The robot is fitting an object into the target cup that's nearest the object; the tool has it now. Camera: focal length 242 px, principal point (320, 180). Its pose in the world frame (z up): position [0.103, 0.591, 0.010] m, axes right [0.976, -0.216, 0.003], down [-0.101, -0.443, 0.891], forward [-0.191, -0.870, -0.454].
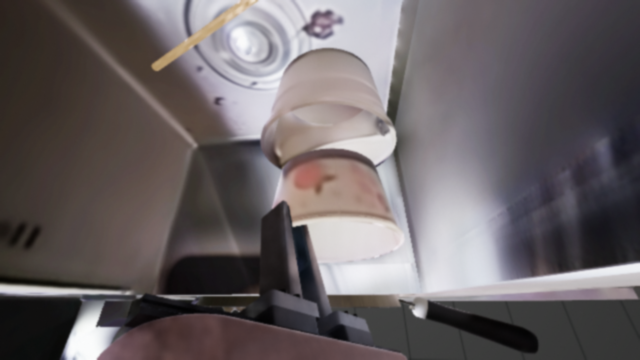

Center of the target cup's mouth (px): (327, 149)
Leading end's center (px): (328, 178)
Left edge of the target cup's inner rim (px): (265, 151)
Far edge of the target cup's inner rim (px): (328, 178)
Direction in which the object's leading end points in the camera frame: [-0.02, -0.85, 0.53]
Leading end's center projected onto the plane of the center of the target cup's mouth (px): (328, 154)
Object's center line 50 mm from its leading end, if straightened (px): (329, 229)
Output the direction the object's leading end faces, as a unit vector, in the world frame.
[-0.04, -0.08, -1.00]
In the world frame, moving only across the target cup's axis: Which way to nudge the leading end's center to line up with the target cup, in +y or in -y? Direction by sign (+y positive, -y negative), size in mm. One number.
7.8
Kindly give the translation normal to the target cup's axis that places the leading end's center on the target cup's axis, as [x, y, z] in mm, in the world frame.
[1.1, 7.8, 0.0]
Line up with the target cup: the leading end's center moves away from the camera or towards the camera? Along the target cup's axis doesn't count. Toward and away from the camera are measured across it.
Towards
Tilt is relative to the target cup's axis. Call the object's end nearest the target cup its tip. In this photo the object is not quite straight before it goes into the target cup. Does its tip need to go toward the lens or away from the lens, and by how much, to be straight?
Toward the lens, 5°
